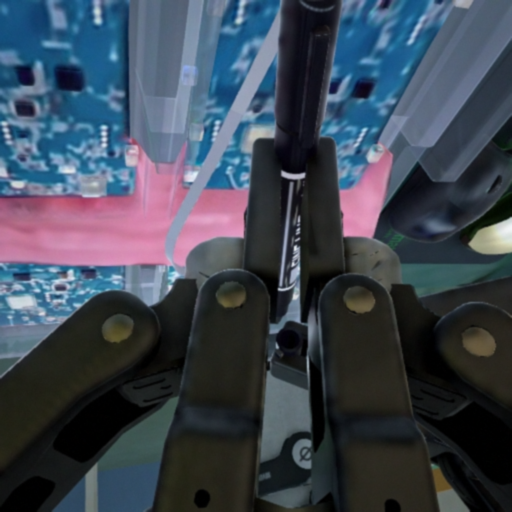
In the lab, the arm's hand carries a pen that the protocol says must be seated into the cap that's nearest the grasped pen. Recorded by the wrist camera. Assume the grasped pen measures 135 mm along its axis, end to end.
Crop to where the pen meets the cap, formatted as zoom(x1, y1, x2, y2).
zoom(220, 260, 320, 360)
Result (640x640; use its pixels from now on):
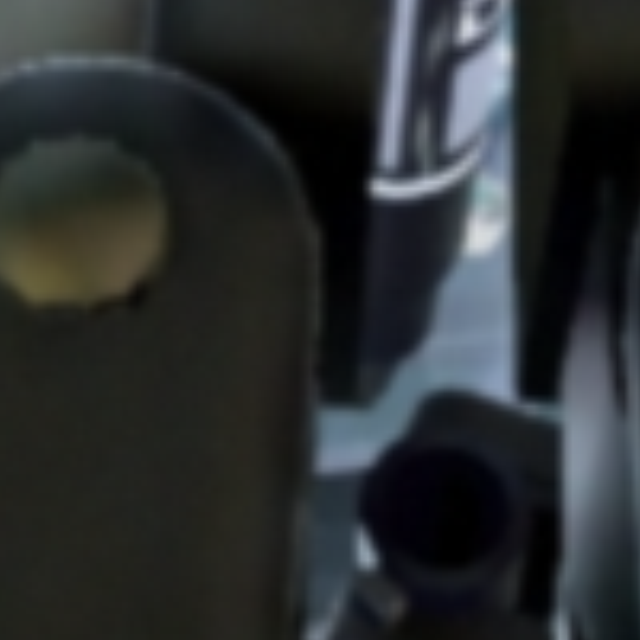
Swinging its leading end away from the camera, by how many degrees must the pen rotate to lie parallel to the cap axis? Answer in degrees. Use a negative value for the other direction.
0.2
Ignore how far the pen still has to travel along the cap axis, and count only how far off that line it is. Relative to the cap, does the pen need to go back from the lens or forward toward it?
Forward toward the lens, 6.1 mm.
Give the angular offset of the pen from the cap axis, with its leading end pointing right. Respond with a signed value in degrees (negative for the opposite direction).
-0.7
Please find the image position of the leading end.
(363, 405)
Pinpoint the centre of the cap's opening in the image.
(445, 508)
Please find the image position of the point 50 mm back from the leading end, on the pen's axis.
(406, 13)
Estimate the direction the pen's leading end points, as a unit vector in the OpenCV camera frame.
[0.00, 0.51, 0.86]
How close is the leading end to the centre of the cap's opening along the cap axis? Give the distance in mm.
0.2 mm
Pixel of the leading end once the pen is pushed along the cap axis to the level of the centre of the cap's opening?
(363, 406)
